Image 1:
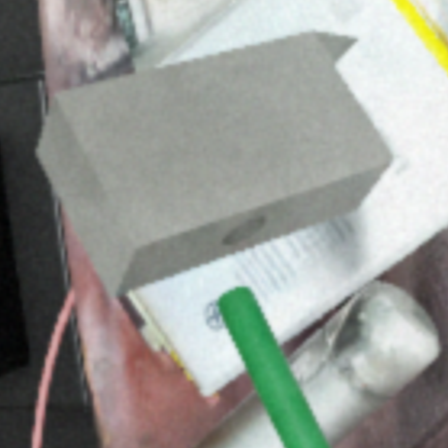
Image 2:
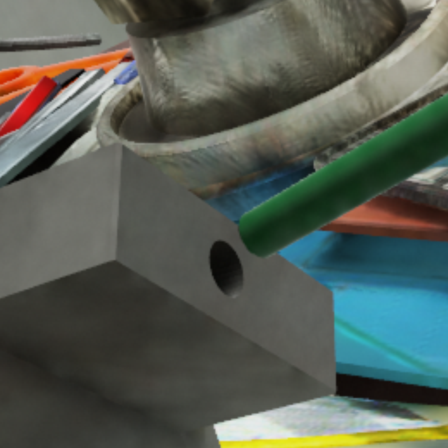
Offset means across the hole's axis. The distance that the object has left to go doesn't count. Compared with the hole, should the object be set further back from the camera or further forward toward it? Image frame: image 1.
Further back

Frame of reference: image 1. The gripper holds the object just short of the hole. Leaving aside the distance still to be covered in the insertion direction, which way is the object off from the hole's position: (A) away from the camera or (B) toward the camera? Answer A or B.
B

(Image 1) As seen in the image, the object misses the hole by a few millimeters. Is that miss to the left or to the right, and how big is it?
To the left, 7 mm

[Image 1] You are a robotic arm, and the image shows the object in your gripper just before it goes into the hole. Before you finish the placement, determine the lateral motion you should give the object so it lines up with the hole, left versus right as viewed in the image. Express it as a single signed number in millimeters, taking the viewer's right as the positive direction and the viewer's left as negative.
+7 mm

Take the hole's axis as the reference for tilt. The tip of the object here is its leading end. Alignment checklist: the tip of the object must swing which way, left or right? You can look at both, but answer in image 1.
left

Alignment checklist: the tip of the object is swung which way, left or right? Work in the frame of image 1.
right

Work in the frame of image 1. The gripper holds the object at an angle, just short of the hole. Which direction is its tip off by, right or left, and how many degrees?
Right, 4 degrees

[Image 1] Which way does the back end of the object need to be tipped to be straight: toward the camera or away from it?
The back end needs to be tipped away from the camera.

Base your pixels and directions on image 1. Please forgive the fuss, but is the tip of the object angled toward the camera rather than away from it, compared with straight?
No
